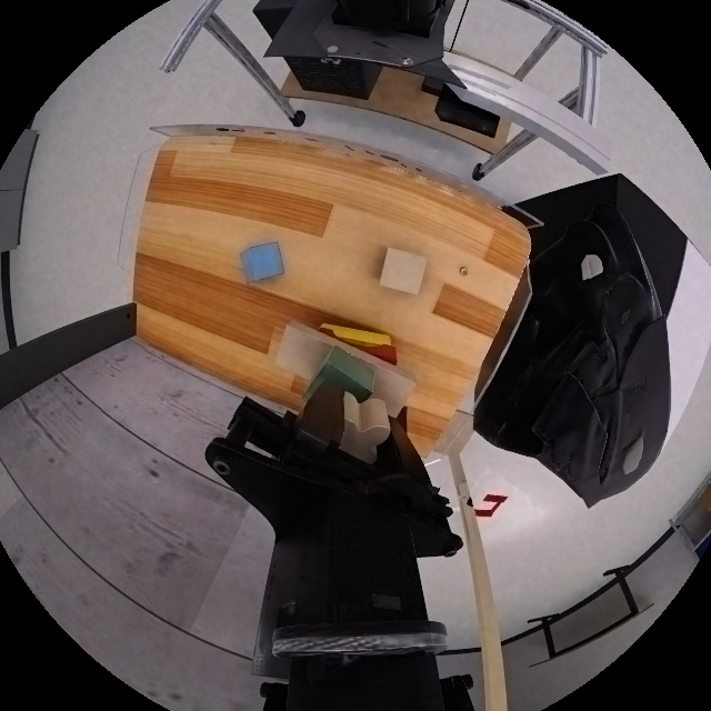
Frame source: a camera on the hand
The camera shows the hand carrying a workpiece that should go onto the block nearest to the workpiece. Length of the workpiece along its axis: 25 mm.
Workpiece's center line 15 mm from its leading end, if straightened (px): (351, 432)

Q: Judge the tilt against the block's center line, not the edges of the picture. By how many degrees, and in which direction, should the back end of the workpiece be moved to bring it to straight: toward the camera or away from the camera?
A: 2°, away from the camera
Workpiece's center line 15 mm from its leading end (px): (355, 431)

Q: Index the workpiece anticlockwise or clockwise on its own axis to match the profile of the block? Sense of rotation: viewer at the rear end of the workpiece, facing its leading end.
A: Clockwise

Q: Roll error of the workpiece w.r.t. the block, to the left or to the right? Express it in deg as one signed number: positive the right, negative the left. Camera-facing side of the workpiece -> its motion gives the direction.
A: -18
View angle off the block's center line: 31 degrees

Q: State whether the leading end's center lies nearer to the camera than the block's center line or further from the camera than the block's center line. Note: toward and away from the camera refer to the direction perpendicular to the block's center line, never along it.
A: Further

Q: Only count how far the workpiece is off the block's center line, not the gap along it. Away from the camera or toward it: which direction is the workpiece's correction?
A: Toward the camera.
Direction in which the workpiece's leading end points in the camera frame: [-0.02, -0.34, 0.94]
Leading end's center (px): (354, 414)
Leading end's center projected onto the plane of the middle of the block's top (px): (356, 406)
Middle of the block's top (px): (335, 397)

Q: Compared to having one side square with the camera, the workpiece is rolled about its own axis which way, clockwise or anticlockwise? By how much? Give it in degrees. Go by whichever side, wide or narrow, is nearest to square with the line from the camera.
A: 18 degrees clockwise
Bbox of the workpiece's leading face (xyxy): [325, 387, 385, 438]

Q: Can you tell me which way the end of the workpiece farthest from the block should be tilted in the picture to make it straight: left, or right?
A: Left
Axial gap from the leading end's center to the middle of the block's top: 9 mm

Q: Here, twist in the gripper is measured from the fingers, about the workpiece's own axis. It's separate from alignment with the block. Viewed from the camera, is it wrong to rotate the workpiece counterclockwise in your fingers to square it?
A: Yes

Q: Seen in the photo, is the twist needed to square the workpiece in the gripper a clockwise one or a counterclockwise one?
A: It's a clockwise twist.
